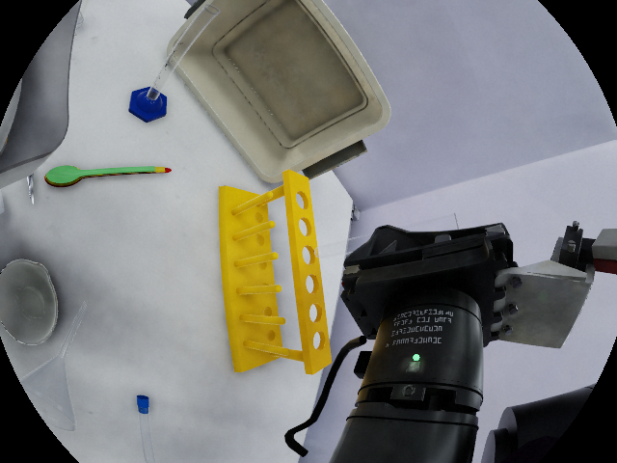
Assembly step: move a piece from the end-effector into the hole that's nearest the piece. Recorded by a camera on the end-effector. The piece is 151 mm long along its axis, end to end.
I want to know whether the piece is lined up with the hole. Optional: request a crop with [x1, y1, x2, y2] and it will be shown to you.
[270, 190, 370, 290]
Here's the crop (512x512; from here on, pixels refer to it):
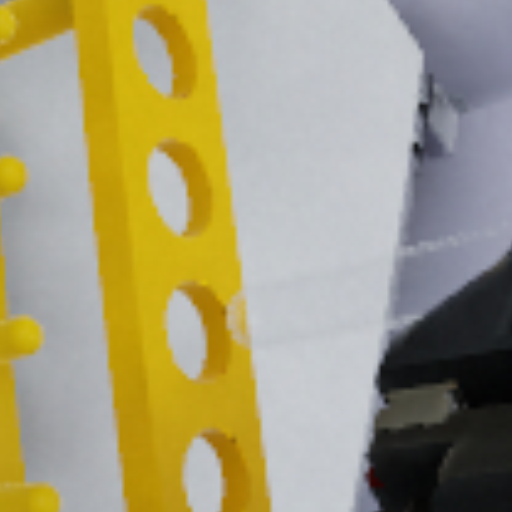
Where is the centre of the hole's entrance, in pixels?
[200, 331]
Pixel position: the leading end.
[233, 322]
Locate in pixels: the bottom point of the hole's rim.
[210, 382]
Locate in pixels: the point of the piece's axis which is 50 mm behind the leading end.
[437, 279]
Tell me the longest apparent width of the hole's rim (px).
104 px
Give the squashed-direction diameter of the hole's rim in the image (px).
62 px
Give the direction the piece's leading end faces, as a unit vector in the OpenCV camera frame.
[-0.78, 0.22, 0.59]
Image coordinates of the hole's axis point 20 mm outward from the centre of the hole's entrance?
[277, 316]
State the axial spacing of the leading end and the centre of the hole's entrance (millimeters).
2.9 mm
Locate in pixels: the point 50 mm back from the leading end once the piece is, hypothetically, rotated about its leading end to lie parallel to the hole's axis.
[438, 278]
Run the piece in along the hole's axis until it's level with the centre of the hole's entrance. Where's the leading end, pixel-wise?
[223, 324]
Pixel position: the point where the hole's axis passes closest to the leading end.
[210, 329]
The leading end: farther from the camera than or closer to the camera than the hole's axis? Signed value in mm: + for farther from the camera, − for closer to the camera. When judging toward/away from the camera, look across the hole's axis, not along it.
+8.9
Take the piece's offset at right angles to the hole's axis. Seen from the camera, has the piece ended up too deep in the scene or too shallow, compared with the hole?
Too deep
